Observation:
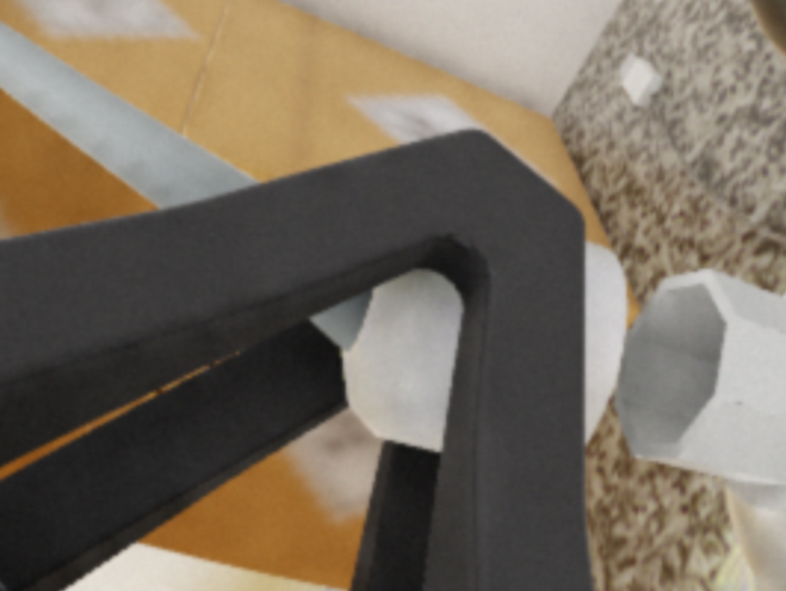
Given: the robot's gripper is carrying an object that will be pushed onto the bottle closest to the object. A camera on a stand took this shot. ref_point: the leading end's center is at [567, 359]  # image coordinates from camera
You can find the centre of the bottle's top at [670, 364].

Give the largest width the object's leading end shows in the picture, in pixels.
237
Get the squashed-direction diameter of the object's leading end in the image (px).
96
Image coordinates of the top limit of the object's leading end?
[599, 246]
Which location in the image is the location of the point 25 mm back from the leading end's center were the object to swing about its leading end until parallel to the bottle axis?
[345, 288]
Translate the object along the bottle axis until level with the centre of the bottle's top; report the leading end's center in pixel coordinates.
[605, 371]
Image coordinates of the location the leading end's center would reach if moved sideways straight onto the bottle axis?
[629, 351]
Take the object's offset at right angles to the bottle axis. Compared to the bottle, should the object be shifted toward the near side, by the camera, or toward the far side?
Toward the near side, 11.8 mm.
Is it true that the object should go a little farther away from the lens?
No
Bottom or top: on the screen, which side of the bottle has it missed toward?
bottom
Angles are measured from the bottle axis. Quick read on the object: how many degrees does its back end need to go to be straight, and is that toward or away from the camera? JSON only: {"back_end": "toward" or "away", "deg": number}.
{"back_end": "toward", "deg": 4}
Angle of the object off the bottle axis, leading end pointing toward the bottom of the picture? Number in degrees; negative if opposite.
-2
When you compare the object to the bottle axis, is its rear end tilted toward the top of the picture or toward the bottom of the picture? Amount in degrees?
2° down
